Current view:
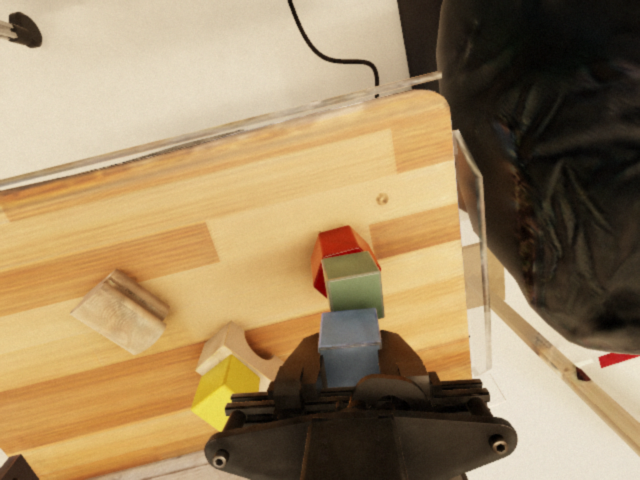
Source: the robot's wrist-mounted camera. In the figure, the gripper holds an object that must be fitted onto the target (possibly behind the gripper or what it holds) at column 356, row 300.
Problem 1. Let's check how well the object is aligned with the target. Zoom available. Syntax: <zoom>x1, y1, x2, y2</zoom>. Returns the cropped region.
<zoom>270, 230, 470, 430</zoom>
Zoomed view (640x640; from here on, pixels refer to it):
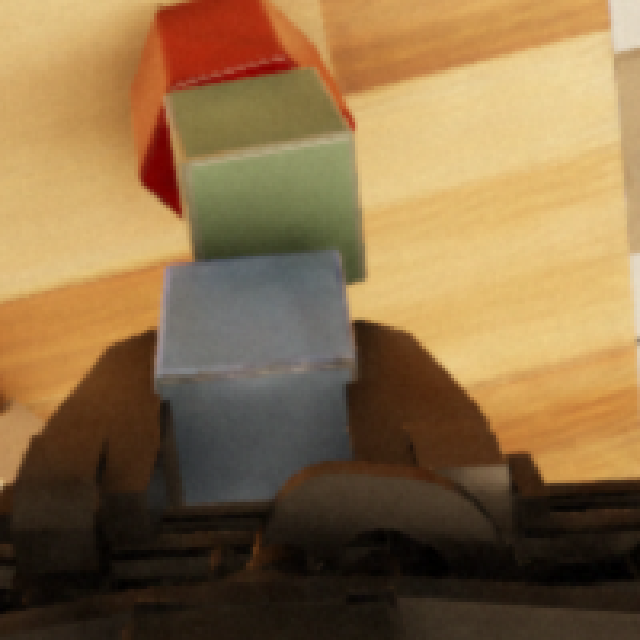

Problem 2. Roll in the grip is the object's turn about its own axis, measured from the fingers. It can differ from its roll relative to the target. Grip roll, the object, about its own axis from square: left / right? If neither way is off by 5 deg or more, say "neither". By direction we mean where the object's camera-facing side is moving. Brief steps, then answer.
Across its leading end, its midline runs from (172, 334) to (343, 318)
Square in the fingers, that would run from (172, 335) to (343, 317)
So it's rolled about 1° right
So: neither

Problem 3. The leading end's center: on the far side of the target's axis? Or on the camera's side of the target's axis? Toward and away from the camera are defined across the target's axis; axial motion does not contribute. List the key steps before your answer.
Leading end at (257, 326), target at (277, 225)
Gap along the axis ≈ 2.8 mm
Pushed straight on, it lands at (255, 316)
Its miss has a component of 80.0 px away from the camera
Scale that way ≈ 5.0 px/mm
Offset = 80.0 / 5.0 = 16.0 mm
So: far side

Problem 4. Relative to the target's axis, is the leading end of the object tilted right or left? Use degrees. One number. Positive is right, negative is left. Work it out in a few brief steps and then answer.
Leading end at (257, 326)
20 mm back along its center line: (269, 406)
If it were straight, that would be at (281, 404)
The difference has a component of 12.2 px left
At about 6.54 px/mm, that's 12.2 / 6.54 = 1.9 mm
Its rear end leans asin(1.9 / 20) = 5° that way, so its leading end points right
So: 5
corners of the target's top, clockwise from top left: (180, 160), (357, 132), (367, 285), (201, 313)
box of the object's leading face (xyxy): [163, 244, 348, 403]
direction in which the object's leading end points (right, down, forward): [0.00, -0.36, 0.93]
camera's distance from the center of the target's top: 18.6 cm
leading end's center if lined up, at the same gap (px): (280, 233)
